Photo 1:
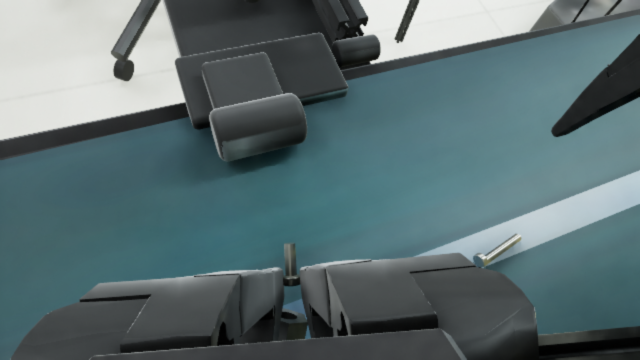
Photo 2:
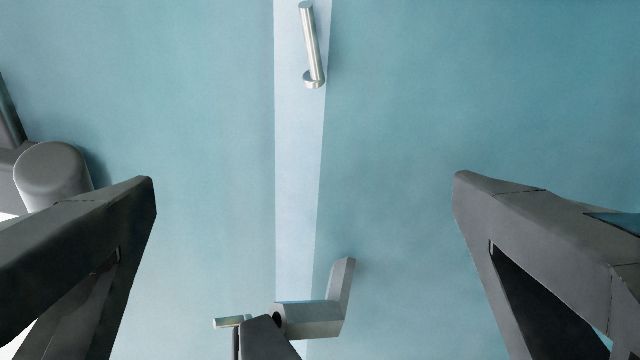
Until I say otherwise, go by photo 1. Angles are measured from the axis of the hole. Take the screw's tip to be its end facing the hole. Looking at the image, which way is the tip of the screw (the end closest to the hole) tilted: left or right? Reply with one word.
right
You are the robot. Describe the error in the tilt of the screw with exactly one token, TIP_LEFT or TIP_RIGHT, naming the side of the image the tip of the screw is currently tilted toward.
TIP_RIGHT
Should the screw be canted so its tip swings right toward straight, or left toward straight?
Left
